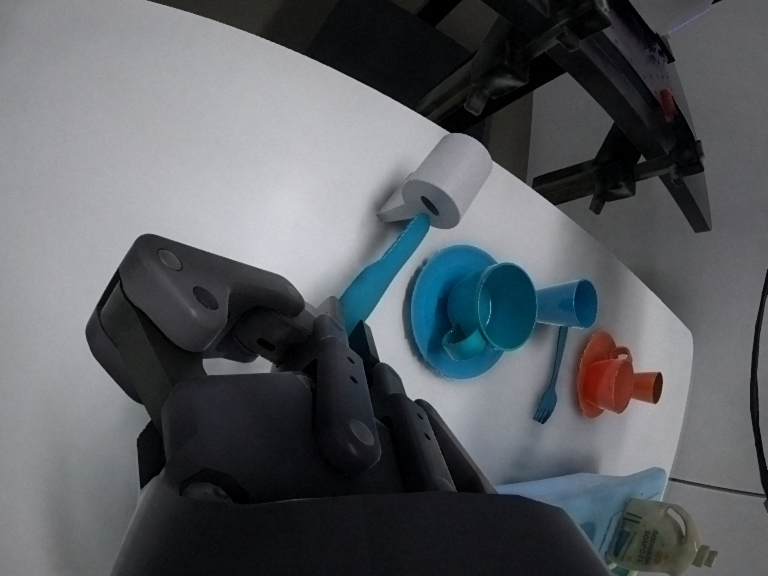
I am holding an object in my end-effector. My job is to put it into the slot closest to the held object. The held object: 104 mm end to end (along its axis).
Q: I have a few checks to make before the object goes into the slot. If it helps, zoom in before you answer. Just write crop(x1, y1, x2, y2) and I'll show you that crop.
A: crop(370, 160, 490, 280)
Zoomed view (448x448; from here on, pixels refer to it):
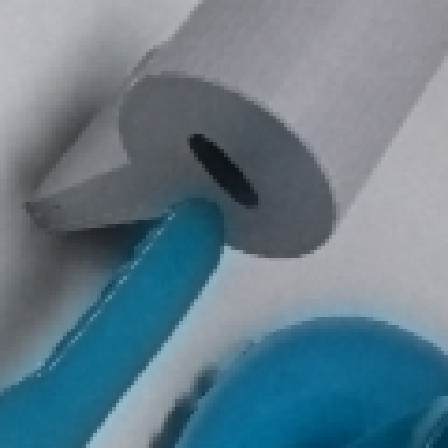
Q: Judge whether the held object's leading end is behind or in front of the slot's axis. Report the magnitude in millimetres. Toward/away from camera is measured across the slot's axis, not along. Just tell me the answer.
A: 6.5 mm behind
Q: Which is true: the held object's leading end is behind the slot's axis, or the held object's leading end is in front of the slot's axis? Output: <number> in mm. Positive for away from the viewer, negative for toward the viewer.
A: 6.5
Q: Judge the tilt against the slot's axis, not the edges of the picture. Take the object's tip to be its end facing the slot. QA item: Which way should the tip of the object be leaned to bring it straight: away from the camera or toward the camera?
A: The tip should be leaned 11.1° toward the camera.
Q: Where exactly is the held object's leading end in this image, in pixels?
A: [215, 208]
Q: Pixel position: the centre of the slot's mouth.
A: [223, 171]
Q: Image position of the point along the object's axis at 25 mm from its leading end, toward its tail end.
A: [136, 311]
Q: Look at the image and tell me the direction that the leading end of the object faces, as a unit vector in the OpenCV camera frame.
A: [0.51, -0.69, 0.50]
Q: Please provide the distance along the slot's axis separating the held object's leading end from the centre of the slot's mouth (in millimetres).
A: 2.1
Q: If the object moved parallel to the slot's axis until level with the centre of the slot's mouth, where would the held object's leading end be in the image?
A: [221, 199]
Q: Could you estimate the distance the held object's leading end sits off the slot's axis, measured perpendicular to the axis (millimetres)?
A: 6.9
